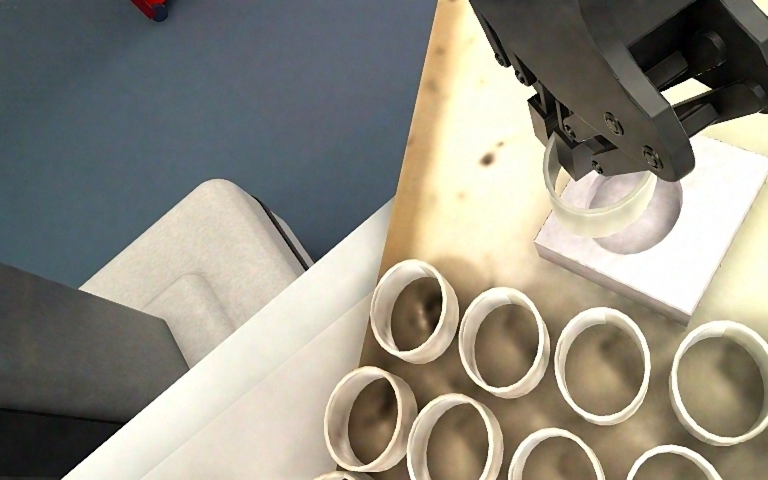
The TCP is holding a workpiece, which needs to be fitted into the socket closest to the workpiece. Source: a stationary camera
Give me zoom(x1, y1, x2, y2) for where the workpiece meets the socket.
zoom(480, 60, 730, 310)
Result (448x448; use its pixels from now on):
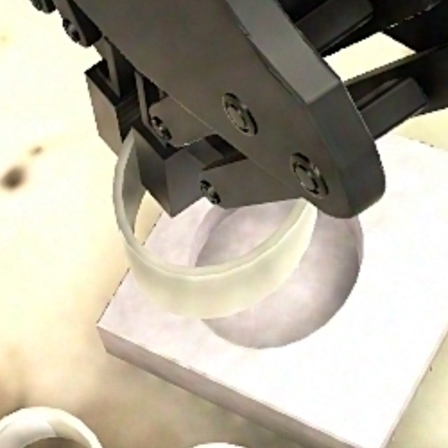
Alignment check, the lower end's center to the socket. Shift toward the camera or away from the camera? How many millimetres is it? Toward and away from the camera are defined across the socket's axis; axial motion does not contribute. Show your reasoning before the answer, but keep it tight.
Lower end at [218, 219], socket at [273, 257]
Gap along the axis ≈ 32.0 mm
Pushed straight in, it lands at [225, 291]
Its miss has a component of 32.2 px toward the camera
Scale that way ≈ 5.11 px/mm
Offset = 32.2 / 5.11 = 6.3 mm
So: 6.3 mm away
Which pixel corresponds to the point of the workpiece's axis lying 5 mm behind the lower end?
[217, 205]
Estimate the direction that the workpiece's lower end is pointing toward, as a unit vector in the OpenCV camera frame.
[0.34, 0.34, 0.88]
